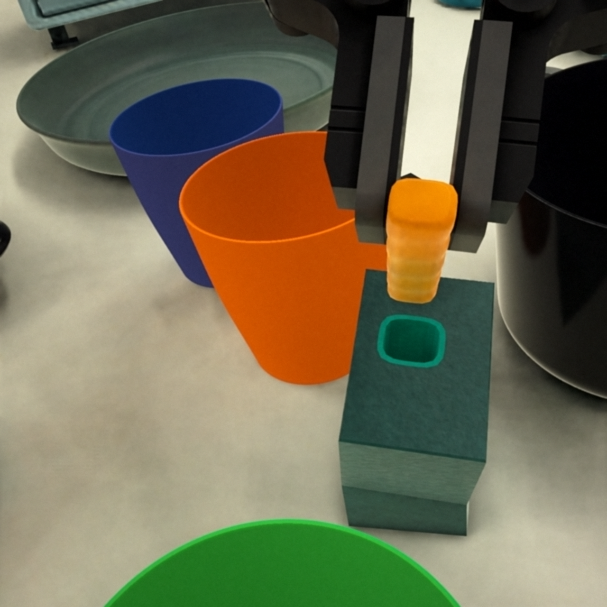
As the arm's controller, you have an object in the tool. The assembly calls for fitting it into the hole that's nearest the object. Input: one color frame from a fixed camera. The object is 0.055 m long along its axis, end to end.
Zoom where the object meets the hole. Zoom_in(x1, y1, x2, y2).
zoom_in(247, 70, 607, 430)
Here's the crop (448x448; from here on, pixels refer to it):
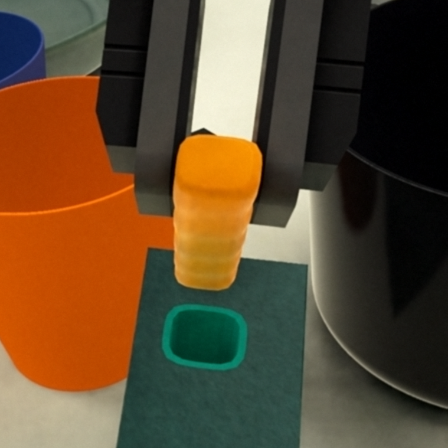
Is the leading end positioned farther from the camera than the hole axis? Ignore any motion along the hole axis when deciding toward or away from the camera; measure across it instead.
no
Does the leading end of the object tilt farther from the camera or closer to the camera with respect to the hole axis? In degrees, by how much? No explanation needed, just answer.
farther, 19 deg
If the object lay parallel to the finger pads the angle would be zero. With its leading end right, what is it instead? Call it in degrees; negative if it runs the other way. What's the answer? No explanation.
0
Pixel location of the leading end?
(204, 267)
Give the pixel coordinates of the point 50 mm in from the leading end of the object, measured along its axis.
(215, 175)
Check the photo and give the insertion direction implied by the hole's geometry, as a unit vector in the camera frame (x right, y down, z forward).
[0.07, 0.52, 0.85]
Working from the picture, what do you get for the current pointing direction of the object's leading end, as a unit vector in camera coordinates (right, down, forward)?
[0.12, 0.23, 0.97]
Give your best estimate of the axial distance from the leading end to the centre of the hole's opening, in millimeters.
34 mm
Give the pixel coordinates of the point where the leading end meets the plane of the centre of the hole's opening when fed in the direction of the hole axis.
(195, 351)
